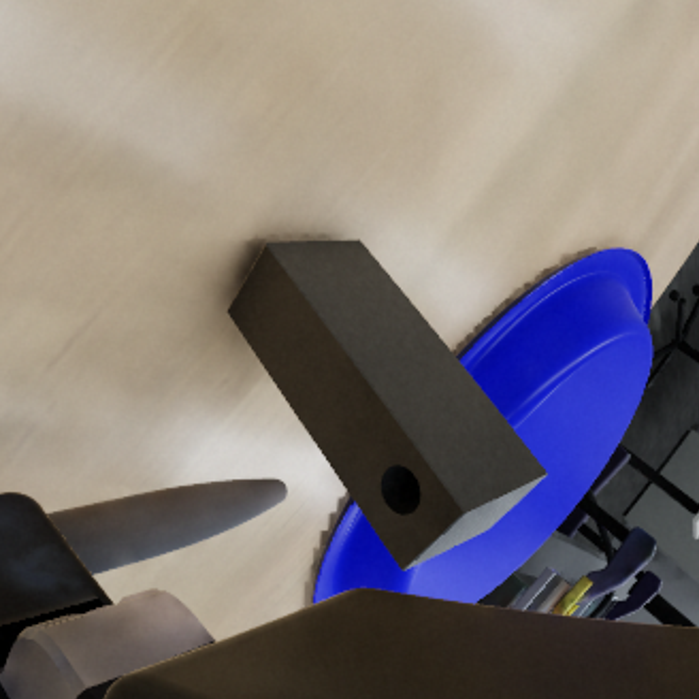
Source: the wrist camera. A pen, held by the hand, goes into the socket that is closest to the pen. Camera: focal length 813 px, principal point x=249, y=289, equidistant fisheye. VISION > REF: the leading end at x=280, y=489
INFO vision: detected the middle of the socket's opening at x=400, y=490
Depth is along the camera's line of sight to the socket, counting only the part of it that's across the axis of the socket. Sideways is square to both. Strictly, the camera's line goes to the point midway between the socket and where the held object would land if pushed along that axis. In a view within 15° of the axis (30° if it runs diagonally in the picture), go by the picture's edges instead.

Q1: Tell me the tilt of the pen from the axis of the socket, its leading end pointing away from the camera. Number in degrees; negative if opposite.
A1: 10
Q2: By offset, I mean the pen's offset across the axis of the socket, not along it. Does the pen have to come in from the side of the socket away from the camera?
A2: Yes
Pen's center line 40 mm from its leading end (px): x=108, y=536
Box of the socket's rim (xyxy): [380, 465, 420, 514]
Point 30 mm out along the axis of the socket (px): x=285, y=530
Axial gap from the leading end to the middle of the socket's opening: 2.23 cm
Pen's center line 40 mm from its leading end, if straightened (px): x=85, y=542
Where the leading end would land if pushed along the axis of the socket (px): x=362, y=464
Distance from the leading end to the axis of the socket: 1.04 cm
